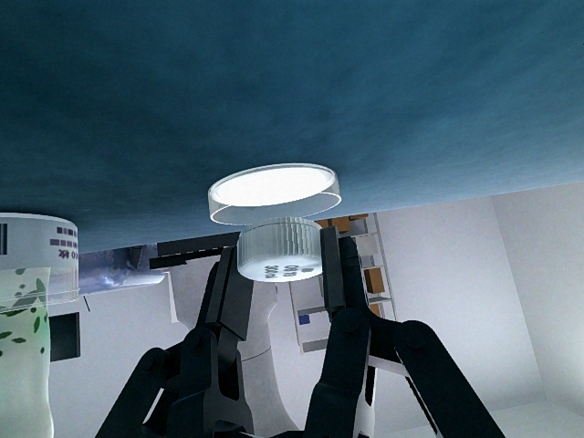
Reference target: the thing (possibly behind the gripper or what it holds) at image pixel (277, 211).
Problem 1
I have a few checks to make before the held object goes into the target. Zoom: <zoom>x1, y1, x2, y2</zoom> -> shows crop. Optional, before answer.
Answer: <zoom>170, 110, 370, 310</zoom>
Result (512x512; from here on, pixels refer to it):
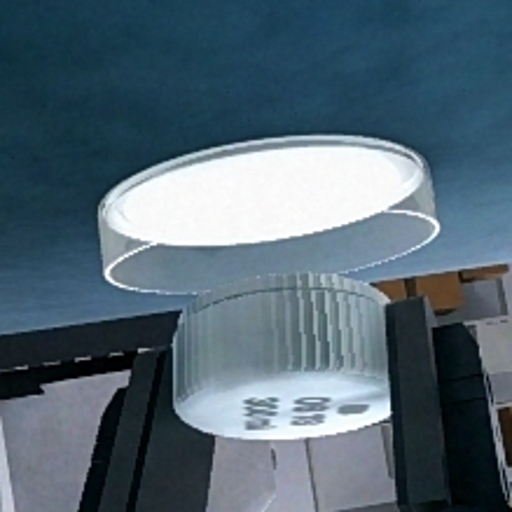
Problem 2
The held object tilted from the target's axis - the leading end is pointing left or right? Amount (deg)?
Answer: Right, 4 degrees
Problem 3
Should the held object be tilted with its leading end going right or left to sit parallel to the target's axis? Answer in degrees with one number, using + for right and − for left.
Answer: -4
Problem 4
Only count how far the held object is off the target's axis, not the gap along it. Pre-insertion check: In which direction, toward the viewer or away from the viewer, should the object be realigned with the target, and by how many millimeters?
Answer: Toward the viewer, 3.4 mm
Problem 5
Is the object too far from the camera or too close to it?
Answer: Too far from the camera, by 3.4 mm.
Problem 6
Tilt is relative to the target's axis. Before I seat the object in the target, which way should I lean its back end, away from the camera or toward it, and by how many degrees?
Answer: Away from the camera, by 16 degrees.
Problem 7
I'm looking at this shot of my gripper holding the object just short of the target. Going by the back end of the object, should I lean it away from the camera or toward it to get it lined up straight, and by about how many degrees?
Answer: Away from the camera, 16°
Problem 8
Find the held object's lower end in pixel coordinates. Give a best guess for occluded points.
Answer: [287, 319]
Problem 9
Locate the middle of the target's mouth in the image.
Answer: [275, 258]
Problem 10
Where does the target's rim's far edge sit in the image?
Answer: [279, 284]
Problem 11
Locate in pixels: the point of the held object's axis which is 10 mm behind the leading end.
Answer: [290, 371]
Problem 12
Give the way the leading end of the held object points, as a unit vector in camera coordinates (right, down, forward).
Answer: [-0.07, -0.90, 0.44]
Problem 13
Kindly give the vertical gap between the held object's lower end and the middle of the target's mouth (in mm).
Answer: 11.0 mm
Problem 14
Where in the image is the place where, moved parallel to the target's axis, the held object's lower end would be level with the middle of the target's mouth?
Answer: [278, 261]
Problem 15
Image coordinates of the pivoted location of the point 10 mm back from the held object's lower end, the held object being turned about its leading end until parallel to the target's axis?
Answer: [295, 374]
